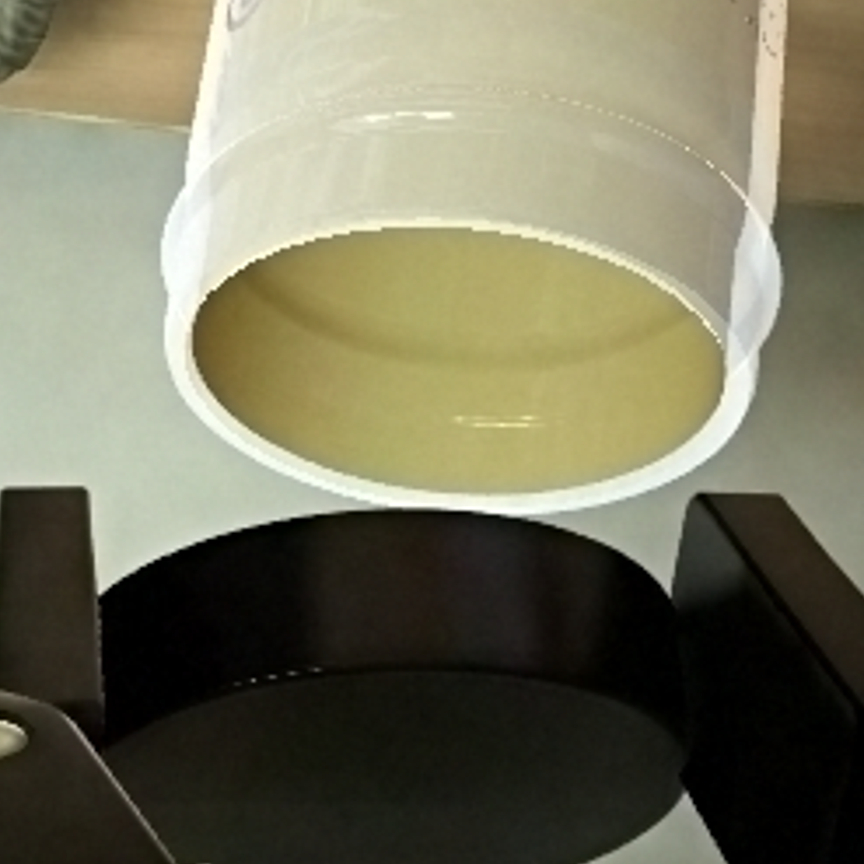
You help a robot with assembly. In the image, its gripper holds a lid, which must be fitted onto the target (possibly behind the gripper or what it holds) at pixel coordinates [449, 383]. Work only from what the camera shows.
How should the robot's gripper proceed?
Tilt the lid's back end 10.7 degrees left and 3.7 degrees away from the camera, pivoting on its leading end. Move the lid 4.2 mm right and 17.7 mm towards the camera. Then push it straight on.
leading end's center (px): (361, 661)
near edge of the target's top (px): (475, 212)
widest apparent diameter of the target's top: 597 px
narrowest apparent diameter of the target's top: 303 px
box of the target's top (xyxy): [160, 213, 757, 517]
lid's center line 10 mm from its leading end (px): (370, 771)
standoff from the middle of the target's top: 16.9 mm
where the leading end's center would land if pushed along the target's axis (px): (385, 482)
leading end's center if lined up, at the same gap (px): (426, 577)
